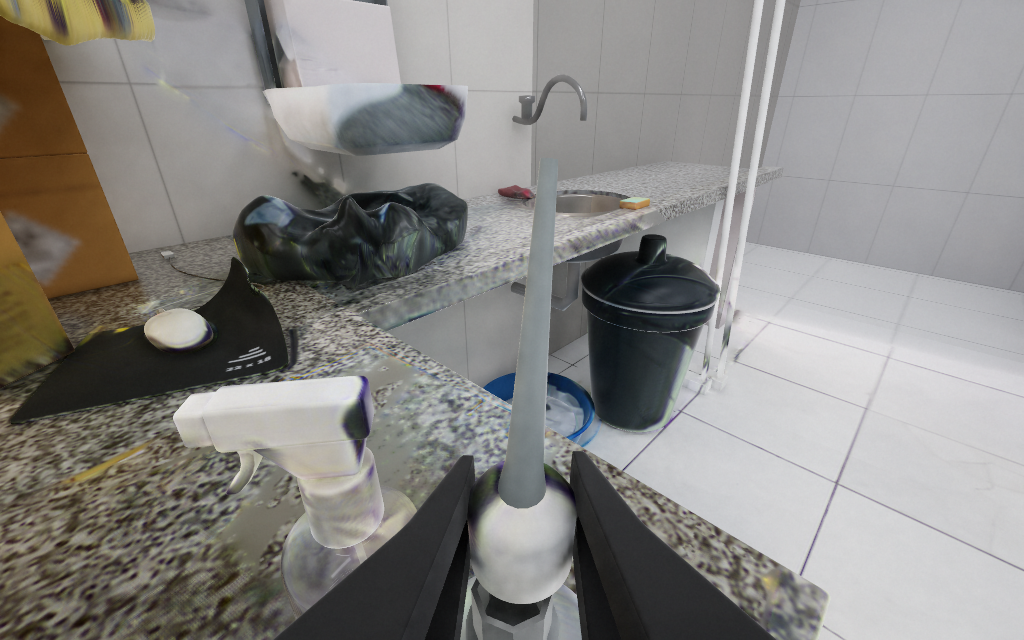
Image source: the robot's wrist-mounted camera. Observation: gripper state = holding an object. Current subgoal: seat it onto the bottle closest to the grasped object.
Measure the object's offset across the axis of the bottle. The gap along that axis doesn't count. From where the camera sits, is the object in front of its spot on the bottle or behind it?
behind

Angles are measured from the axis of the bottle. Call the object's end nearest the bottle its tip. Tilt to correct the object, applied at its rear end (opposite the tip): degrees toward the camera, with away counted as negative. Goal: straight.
-3.7°

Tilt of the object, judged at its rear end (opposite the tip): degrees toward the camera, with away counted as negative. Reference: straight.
3.7°

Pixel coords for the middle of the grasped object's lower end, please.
(521, 550)

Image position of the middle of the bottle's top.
(512, 588)

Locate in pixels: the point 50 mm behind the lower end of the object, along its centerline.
(523, 392)

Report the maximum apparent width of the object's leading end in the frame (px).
102 px

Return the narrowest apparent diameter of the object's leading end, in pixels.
97 px

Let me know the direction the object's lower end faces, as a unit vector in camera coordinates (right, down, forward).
[0.00, 0.86, 0.50]

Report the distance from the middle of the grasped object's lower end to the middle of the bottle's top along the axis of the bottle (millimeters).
6.4 mm

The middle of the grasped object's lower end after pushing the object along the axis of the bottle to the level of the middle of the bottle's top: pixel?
(521, 567)
